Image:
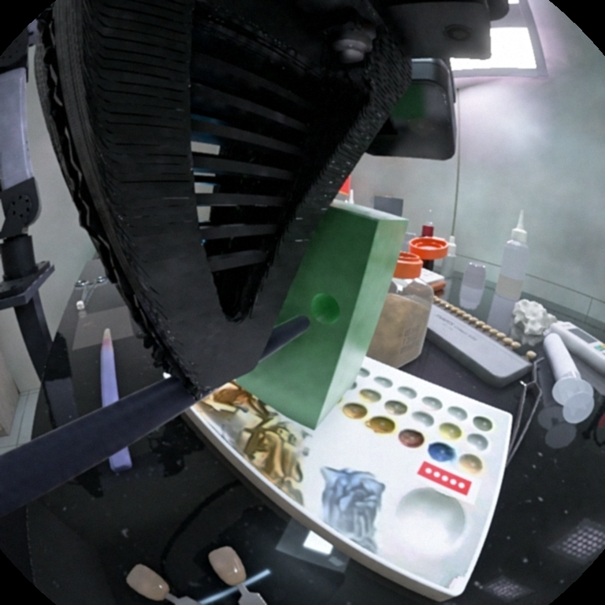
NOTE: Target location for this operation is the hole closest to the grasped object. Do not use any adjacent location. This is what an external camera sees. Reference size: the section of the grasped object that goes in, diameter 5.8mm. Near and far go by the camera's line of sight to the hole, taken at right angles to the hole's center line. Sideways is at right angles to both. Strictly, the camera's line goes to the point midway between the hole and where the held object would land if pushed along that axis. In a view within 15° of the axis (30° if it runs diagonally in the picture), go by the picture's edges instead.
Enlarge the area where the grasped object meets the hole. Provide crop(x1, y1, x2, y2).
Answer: crop(240, 240, 360, 360)
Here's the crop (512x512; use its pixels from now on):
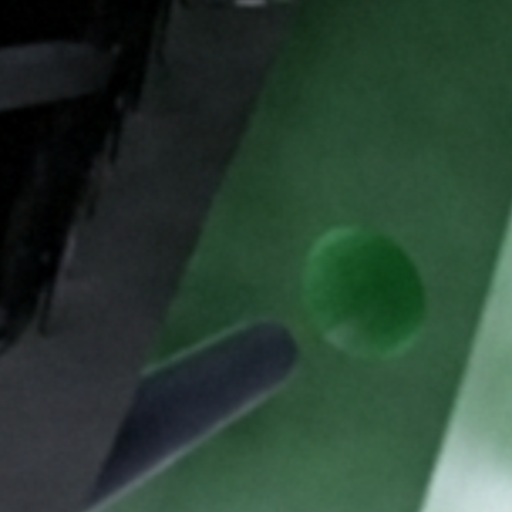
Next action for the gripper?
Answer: Swing the grasped object's back end 4° towards the camera, pivoting on its leading end. Shift the grasped object 5 mm towards the camera. Then slide it straight in.
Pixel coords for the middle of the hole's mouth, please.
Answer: [362, 294]
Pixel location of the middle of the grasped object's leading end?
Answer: [279, 344]
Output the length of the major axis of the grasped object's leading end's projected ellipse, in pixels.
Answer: 68 px
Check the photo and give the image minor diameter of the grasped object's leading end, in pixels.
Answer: 50 px
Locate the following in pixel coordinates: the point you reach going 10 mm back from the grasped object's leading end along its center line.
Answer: [185, 399]
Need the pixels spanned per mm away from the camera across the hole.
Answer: 12.2
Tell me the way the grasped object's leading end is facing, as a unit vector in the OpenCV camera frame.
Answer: [0.59, -0.29, 0.75]
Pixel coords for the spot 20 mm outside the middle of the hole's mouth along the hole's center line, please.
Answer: [188, 404]
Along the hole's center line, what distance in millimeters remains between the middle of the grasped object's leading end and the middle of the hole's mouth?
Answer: 4 mm
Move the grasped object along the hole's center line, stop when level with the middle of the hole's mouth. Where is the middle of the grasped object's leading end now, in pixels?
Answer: [306, 327]
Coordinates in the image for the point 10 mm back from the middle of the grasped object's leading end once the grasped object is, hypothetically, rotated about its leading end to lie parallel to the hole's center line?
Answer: [193, 398]
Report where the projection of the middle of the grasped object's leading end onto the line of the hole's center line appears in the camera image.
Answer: [336, 311]
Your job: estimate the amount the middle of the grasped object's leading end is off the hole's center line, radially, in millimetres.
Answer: 5 mm
